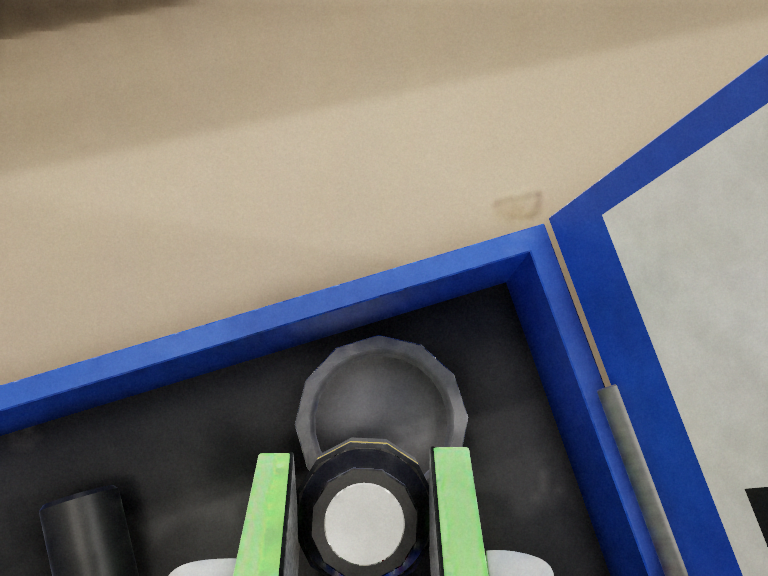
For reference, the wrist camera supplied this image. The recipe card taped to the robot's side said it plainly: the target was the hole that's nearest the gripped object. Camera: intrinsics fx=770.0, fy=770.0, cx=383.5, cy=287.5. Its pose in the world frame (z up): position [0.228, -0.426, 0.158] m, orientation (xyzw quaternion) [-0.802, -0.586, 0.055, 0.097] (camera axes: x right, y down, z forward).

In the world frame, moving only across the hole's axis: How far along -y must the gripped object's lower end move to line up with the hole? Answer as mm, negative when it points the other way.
-8.8

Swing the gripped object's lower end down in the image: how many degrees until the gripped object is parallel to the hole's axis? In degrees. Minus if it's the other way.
6

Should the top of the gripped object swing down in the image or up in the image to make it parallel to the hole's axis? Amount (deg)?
6° up

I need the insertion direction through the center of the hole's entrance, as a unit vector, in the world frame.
[0.00, 0.00, -1.00]

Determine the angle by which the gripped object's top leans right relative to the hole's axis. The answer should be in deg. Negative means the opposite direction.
-1

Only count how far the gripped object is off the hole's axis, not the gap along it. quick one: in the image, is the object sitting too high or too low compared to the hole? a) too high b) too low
b

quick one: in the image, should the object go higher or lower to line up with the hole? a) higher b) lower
a

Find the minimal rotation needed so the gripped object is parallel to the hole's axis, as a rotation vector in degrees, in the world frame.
[-3, -5, 0]

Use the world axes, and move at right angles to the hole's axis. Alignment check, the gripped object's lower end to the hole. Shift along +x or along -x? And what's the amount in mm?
15.9 mm -x

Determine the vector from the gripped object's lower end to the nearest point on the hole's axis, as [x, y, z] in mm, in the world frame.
[-15.9, 8.8, 0.0]
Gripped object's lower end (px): (365, 503)
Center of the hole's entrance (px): (381, 420)
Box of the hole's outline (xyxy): [312, 351, 450, 492]
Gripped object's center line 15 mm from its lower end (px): (365, 515)
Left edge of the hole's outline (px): (311, 420)
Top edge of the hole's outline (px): (381, 350)
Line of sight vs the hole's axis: 3°

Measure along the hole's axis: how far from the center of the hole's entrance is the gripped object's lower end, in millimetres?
Hard to tell when looking along the axis: probably 0 to 6 mm. A look from the side would help.
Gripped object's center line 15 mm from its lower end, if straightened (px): (366, 506)
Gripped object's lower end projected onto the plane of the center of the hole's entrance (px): (365, 502)
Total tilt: 6°
